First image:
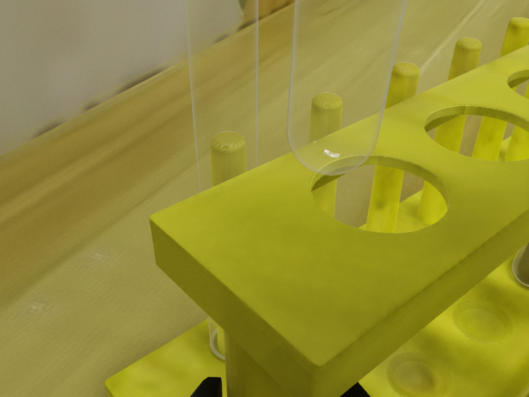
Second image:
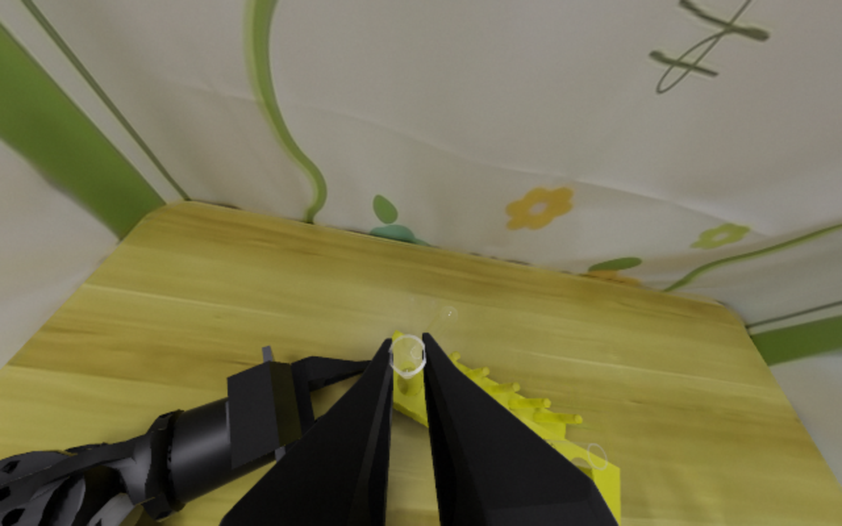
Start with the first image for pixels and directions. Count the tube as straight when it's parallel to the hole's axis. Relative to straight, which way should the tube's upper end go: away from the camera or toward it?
Its upper end should go away from the camera.

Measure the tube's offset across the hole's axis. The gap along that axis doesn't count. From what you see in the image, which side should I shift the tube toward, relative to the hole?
The right

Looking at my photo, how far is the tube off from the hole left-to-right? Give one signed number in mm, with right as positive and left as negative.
-8.9 mm

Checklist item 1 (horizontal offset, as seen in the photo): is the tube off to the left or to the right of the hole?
Left

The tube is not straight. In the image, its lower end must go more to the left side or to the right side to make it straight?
right

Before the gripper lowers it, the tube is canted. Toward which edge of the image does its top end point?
Right

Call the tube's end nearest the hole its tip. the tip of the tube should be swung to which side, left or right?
right
